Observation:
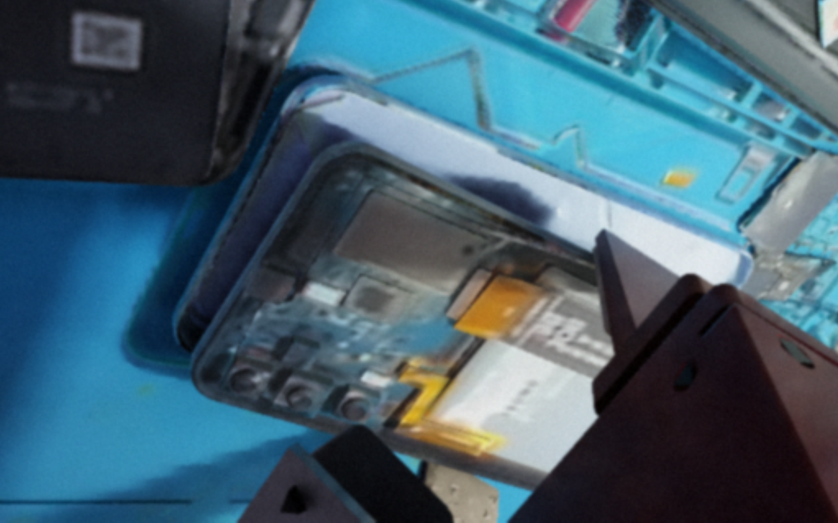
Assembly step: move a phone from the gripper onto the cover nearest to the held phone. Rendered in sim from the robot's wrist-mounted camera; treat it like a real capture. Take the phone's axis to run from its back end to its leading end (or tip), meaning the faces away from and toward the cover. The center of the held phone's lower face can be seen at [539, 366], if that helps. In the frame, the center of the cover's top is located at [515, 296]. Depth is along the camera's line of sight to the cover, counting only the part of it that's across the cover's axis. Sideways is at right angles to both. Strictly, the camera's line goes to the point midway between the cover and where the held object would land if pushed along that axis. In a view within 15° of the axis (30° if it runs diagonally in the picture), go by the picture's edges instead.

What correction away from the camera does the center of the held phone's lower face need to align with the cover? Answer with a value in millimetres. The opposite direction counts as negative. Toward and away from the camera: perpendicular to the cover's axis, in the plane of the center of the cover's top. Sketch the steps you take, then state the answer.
Leading end at [539, 366], cover at [515, 296]
Gap along the axis ≈ 19.3 mm
Pushed straight on, it lands at [510, 318]
Its miss has a component of 15.2 px away from the camera
Scale that way ≈ 2.35 px/mm
Offset = 15.2 / 2.35 = 6.5 mm
So: -6.5
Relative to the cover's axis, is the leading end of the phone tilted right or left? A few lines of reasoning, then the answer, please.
Leading end at [539, 366]
10 mm back along its center line: [549, 394]
If it were straight, that would be at [556, 394]
The difference has a component of 5.9 px left
At about 3.96 px/mm, that's 5.9 / 3.96 = 1.5 mm
Its back end leans asin(1.5 / 10) = 9° that way, so its leading end points right
So: right
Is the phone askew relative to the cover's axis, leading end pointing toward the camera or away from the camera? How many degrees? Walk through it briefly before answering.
If it were straight, the phone would be seen about 54° from end-on
It's seen about 47° from end-on
Its back end leans 54 - 47 = 7° toward the camera, so its leading end points away from the camera
So: away, 7°
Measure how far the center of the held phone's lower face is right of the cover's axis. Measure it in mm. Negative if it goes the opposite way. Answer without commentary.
-4.6
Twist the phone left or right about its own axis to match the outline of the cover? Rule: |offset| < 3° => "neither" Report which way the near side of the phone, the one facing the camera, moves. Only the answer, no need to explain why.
neither
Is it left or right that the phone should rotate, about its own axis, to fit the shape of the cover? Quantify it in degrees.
left, 1°
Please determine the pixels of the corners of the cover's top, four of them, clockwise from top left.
[310, 67], [766, 258], [629, 424], [156, 352]
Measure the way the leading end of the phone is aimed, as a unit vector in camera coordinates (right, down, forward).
[-0.22, -0.52, 0.82]
